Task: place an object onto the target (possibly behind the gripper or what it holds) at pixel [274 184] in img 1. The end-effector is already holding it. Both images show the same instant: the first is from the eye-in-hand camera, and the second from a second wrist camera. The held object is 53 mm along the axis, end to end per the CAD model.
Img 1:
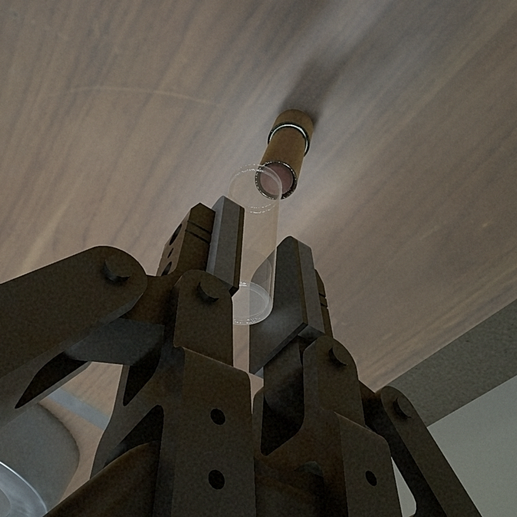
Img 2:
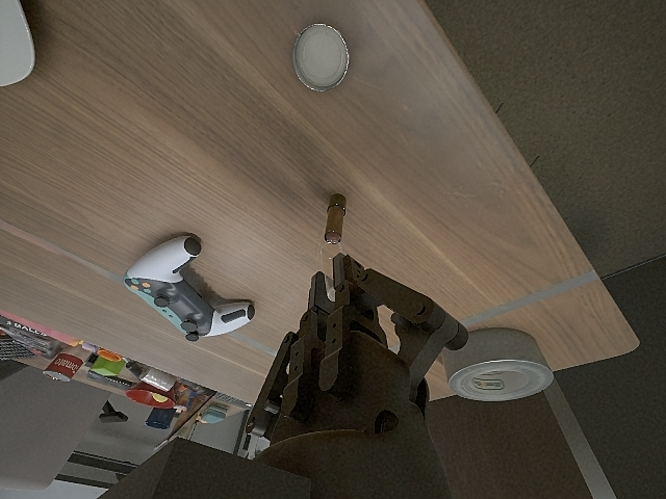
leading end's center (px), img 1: (255, 186)
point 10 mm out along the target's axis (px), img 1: (270, 196)
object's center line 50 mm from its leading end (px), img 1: (240, 297)
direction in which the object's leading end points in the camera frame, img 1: [0.07, -0.70, 0.72]
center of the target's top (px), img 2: (332, 240)
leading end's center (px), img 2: (330, 248)
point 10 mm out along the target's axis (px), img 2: (331, 248)
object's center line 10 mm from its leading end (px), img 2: (332, 255)
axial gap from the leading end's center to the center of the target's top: 3.8 mm
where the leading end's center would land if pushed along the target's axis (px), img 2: (331, 245)
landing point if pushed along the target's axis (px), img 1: (257, 182)
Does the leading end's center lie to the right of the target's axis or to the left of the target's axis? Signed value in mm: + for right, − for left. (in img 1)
-5.9
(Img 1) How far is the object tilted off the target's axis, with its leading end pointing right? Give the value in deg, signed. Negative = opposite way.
-8
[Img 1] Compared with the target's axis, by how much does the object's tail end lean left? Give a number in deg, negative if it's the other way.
-8
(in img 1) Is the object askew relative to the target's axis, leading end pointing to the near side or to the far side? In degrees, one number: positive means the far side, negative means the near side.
-9
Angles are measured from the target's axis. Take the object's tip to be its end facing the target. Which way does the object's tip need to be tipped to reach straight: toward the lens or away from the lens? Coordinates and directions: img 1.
Away from the lens, by 9°.
